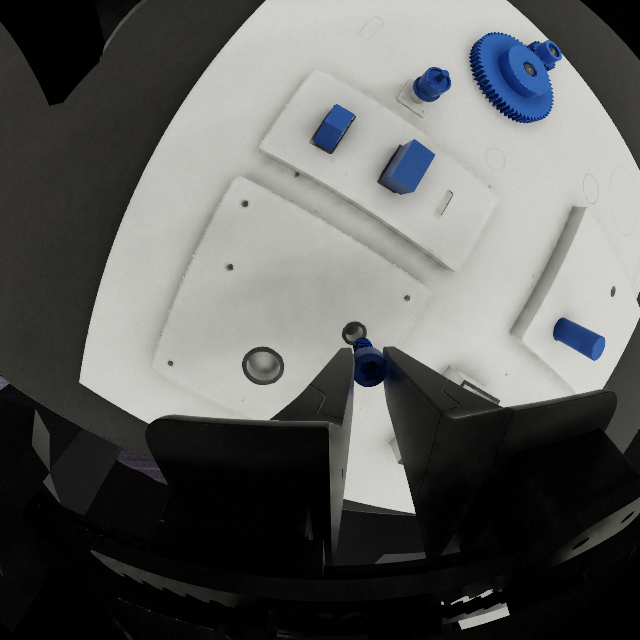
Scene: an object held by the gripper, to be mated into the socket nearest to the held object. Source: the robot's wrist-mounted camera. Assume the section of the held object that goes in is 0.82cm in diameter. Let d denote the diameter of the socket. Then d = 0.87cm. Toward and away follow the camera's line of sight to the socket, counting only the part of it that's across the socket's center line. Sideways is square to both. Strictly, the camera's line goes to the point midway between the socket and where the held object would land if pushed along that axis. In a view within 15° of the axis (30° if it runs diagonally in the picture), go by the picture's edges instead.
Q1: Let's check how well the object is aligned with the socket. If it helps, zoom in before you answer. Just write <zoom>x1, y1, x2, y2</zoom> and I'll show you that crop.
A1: <zoom>310, 290, 410, 390</zoom>
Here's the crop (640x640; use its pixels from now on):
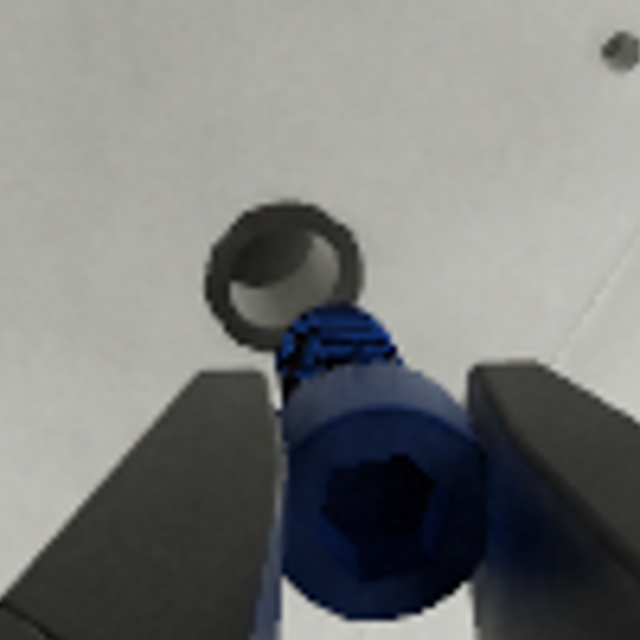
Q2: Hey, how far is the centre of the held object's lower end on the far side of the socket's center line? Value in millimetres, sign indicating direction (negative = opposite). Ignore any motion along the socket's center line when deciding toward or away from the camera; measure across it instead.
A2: -2.5
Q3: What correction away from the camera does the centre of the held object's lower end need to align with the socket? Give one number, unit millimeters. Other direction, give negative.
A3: 2.5
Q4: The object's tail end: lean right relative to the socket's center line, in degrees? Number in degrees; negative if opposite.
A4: -4.0
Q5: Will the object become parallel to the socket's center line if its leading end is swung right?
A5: No
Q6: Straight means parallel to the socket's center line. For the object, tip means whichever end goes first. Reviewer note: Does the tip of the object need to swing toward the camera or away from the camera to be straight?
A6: The tip needs to swing 8.8° toward the camera.
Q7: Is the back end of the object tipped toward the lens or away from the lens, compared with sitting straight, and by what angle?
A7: Toward the lens, 8.8°
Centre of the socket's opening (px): (284, 280)
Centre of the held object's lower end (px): (334, 358)
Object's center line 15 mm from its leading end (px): (356, 432)
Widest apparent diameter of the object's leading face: 120 px
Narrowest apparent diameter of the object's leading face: 113 px
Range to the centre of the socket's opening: 15.2 cm
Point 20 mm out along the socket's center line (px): (343, 382)
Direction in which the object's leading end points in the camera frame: [0.04, -0.22, 0.98]
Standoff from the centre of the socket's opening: 21.1 mm
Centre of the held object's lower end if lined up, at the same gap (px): (346, 388)
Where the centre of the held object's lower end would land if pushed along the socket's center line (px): (273, 252)
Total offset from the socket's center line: 2.5 mm
